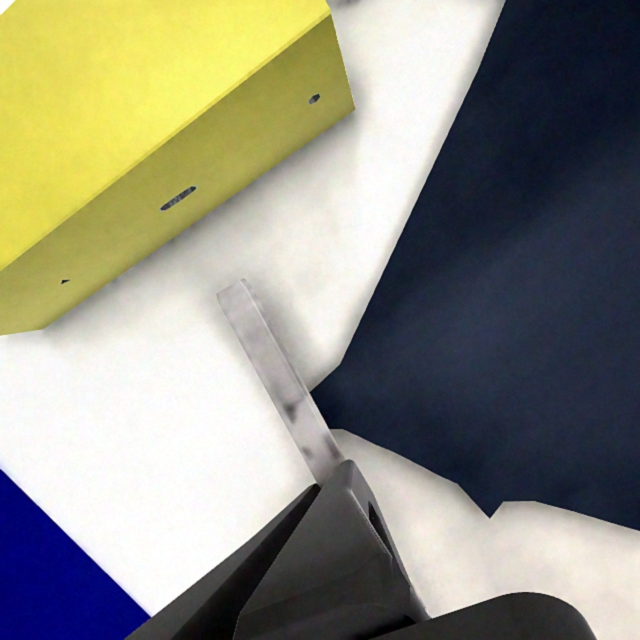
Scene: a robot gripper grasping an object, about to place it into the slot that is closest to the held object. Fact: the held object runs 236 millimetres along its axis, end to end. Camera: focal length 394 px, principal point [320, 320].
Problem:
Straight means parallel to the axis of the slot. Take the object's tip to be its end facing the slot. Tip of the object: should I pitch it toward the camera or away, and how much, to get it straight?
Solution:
Away, 3°
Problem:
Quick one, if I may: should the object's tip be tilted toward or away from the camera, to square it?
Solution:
Away
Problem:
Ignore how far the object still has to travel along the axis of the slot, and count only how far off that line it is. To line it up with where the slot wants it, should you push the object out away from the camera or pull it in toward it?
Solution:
Push out
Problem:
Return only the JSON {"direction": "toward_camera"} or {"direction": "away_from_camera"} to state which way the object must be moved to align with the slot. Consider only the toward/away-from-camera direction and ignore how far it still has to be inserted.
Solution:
{"direction": "away_from_camera"}
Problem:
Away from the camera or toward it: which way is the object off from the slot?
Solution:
toward
